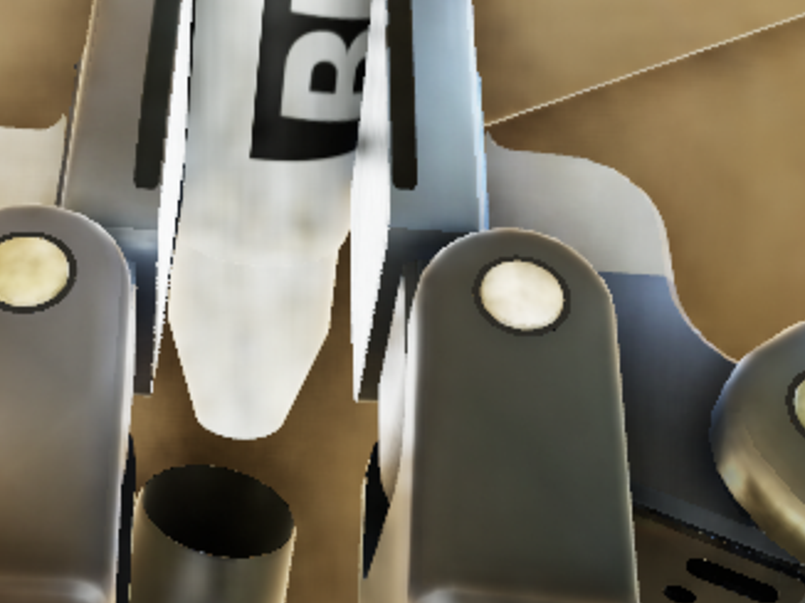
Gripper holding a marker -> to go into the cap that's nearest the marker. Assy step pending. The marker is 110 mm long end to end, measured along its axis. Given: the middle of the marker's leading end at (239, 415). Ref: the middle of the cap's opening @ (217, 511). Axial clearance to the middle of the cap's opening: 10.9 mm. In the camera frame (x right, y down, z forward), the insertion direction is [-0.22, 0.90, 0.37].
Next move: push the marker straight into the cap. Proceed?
Not yet. Swing the marker's back end 7.4 degrees right, pivoting on its leading end. Then slide it straight in.
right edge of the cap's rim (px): (292, 530)
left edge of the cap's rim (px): (142, 492)
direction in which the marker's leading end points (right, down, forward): [-0.09, 0.92, 0.38]
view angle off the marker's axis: 59.1 degrees
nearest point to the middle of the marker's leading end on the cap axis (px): (241, 413)
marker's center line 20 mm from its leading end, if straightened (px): (288, 219)
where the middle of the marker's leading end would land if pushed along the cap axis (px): (215, 513)
